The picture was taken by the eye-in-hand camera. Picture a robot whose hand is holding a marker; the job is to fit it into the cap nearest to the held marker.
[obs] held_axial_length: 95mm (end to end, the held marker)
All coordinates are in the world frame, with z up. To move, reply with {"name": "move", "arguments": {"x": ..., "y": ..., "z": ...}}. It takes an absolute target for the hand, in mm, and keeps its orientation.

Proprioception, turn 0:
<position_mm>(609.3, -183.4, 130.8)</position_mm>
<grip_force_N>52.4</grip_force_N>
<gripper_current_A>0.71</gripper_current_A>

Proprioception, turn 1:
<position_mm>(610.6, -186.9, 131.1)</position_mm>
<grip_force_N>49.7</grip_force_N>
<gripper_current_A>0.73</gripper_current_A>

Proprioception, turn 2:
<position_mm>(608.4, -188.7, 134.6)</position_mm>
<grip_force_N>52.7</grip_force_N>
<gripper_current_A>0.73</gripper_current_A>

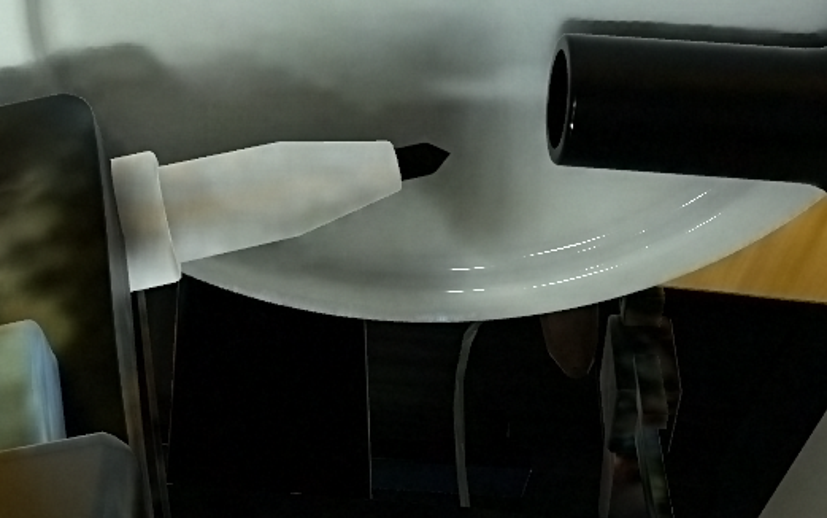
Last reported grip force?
52.7 N
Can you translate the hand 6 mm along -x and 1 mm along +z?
{"name": "move", "arguments": {"x": 602.4, "y": -188.7, "z": 135.6}}
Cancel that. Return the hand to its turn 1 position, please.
{"name": "move", "arguments": {"x": 610.6, "y": -186.9, "z": 131.1}}
